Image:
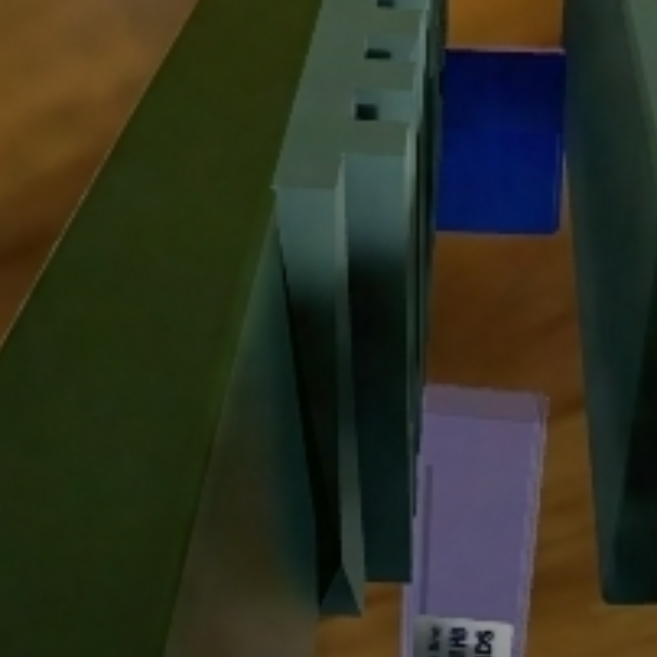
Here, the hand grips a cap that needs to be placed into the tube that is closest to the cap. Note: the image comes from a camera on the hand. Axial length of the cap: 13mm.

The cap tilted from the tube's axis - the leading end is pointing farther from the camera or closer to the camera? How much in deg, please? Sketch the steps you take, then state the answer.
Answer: If it were straight, the cap would be seen about 65° from end-on
It's seen about 76° from end-on
Its back end leans 76 - 65 = 11° farther from the camera, so its leading end points closer to the camera
So: closer, 11°

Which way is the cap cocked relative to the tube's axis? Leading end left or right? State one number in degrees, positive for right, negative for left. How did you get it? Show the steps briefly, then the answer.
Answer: Leading end at (491, 228)
10 mm back along its center line: (497, 87)
If it were straight, that would be at (500, 94)
The difference has a component of 3.3 px left
At about 14.79 px/mm, that's 3.3 / 14.79 = 0.2 mm
Its back end leans asin(0.2 / 10) = 1° that way, so its leading end points right
So: +1

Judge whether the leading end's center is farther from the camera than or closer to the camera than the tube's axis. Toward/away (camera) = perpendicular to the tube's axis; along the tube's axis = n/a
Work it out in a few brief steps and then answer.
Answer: Leading end at (491, 228), tube at (479, 402)
Gap along the axis ≈ 17.4 mm
Pushed straight in, it lands at (478, 432)
Its miss has a component of 29.8 px closer to the camera
Scale that way ≈ 7.04 px/mm
Offset = 29.8 / 7.04 = 4.2 mm
So: closer

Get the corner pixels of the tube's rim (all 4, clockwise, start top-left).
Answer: (421, 384), (541, 395), (539, 420), (414, 409)

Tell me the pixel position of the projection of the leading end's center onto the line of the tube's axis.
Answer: (491, 204)
